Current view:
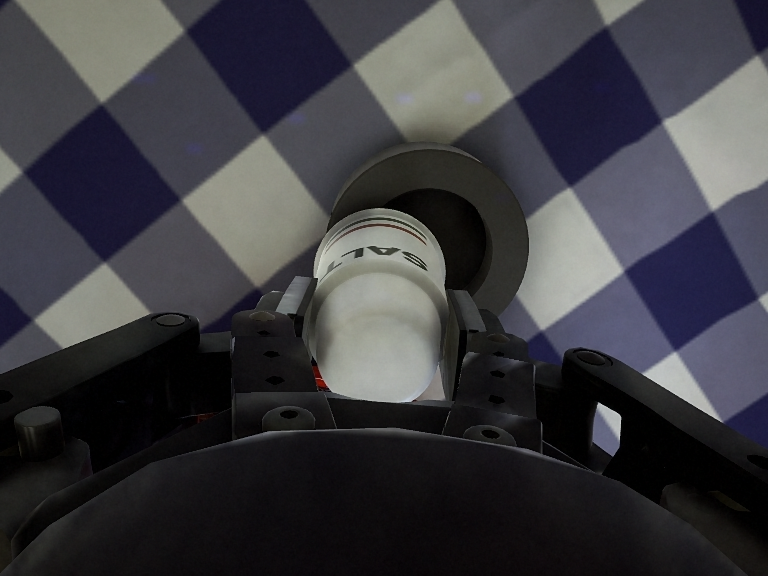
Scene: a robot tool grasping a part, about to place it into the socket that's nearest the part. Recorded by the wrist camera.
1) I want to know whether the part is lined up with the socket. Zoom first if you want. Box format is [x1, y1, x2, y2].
[200, 80, 580, 460]
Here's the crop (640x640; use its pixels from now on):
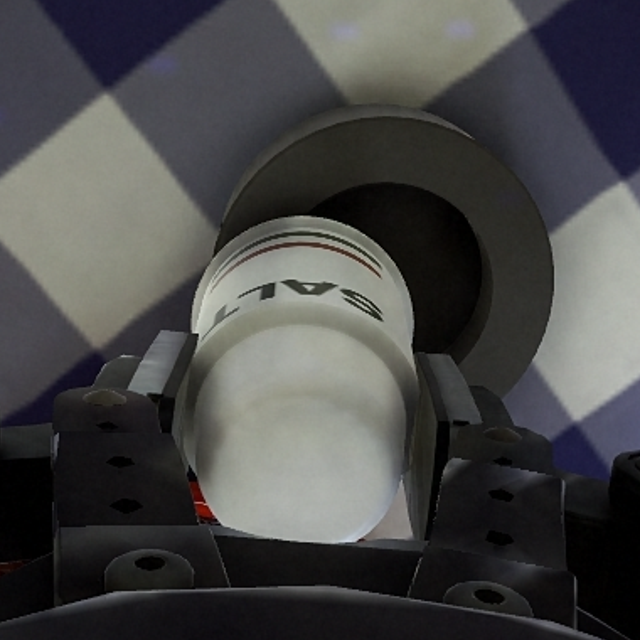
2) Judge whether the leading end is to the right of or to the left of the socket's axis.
left
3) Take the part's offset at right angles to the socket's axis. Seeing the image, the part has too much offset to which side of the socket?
The left
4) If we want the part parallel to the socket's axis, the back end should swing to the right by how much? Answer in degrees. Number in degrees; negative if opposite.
+1
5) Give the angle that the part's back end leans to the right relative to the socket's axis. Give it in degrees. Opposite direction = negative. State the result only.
-1
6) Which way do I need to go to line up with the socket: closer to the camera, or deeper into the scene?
Closer to the camera.
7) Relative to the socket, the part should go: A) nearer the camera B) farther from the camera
A
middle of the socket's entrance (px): [382, 293]
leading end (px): [302, 323]
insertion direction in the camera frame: [-0.02, -0.32, 0.95]
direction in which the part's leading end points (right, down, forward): [0.00, -0.32, 0.95]
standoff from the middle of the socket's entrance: 3.2 mm
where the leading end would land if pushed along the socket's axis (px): [302, 318]
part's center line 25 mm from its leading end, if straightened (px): [304, 364]
